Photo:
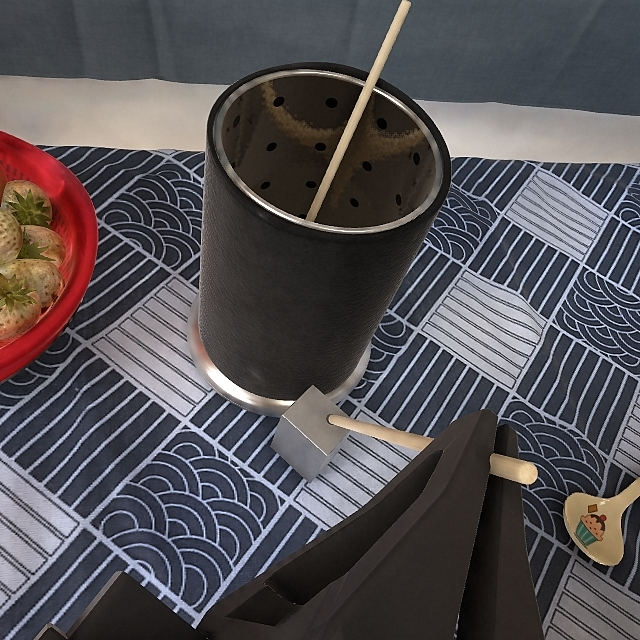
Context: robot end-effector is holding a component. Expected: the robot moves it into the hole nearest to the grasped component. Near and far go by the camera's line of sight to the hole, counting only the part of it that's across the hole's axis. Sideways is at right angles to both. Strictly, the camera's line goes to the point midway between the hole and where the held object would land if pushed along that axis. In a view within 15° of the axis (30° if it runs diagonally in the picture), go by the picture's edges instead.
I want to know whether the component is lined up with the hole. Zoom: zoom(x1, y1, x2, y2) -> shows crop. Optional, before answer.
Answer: zoom(300, 340, 400, 440)
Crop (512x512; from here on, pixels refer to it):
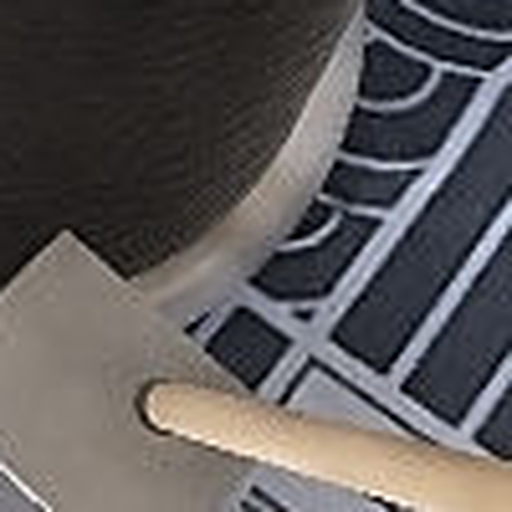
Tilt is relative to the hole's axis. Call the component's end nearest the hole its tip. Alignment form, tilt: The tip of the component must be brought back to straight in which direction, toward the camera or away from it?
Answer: The tip must be brought back 22° toward the camera.
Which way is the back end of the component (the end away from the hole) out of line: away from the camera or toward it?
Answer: Toward it
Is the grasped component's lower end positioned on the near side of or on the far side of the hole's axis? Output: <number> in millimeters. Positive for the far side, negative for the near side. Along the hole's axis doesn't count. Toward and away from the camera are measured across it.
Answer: -0.1
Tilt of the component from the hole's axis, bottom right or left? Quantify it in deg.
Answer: 11° left
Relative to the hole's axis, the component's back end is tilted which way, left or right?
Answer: Right
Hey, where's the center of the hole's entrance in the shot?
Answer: (163, 405)
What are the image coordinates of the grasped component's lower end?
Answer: (168, 405)
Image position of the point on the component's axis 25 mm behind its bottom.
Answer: (219, 419)
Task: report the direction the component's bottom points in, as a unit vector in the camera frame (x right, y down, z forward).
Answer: [-0.17, 0.11, 0.98]
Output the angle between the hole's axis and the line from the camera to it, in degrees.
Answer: 25
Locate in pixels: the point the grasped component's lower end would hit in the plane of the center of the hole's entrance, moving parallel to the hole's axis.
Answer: (166, 409)
